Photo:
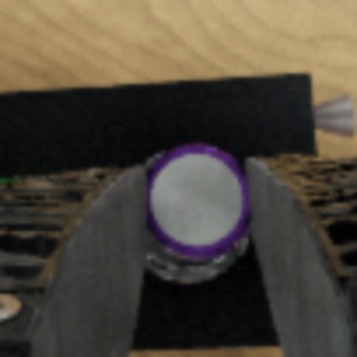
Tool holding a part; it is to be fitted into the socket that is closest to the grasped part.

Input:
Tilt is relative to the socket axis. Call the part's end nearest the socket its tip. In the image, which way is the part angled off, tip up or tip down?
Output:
Tip down

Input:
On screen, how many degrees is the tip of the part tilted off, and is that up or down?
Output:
11°, down

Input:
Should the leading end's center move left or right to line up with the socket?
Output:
Left

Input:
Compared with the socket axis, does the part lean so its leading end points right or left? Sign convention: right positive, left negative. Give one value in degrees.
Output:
1

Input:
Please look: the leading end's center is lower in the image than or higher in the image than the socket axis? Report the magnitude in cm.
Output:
Higher, 0.1 cm
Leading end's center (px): (198, 207)
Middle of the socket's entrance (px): (186, 214)
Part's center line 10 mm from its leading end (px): (196, 199)
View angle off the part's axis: 8°
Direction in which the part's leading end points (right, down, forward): [0.12, 0.30, 0.94]
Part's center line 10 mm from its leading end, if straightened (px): (197, 211)
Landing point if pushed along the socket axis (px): (198, 206)
